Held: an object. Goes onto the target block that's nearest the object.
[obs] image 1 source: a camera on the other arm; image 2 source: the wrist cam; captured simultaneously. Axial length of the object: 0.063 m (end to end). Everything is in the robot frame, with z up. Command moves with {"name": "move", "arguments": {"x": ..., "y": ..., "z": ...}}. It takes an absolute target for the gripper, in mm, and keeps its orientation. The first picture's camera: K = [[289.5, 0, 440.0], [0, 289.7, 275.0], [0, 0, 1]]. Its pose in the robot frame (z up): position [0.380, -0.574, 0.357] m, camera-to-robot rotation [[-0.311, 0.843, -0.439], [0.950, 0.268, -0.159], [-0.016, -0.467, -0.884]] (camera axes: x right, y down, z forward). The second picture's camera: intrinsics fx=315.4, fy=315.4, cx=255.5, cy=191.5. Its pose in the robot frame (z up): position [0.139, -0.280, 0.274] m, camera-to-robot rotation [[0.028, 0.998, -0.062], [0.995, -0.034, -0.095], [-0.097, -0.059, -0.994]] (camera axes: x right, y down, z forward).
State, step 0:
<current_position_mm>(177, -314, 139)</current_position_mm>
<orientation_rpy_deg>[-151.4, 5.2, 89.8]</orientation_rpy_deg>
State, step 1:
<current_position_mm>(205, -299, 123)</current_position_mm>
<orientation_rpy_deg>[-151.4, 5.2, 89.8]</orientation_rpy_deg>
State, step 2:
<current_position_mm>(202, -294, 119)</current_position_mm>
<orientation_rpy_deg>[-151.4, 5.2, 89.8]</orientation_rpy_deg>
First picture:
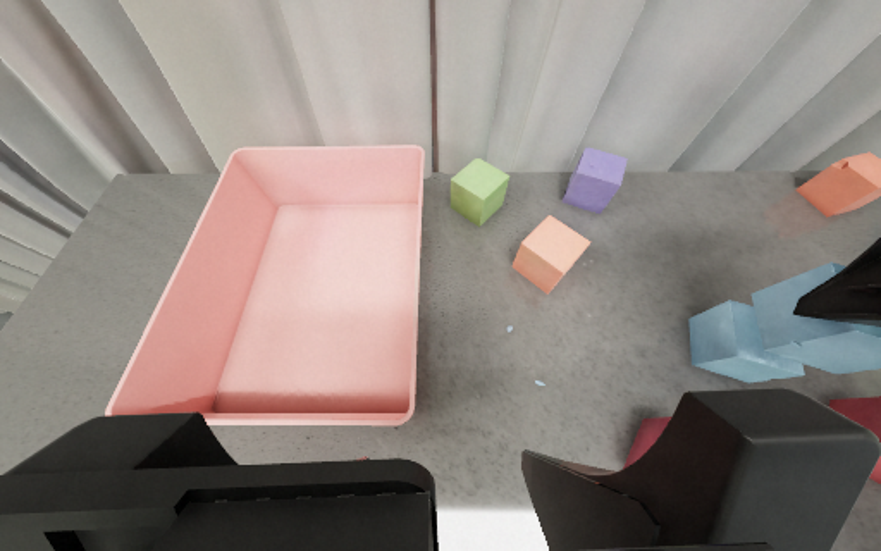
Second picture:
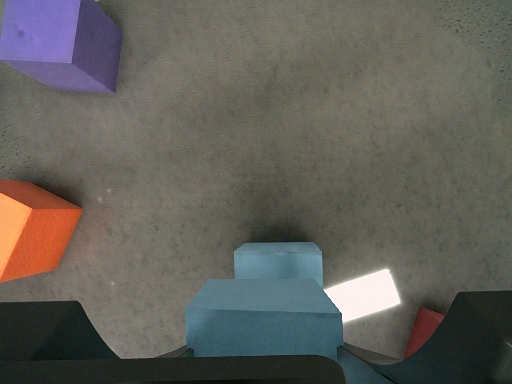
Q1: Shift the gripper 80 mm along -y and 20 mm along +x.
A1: {"name": "move", "arguments": {"x": 222, "y": -374, "z": 119}}
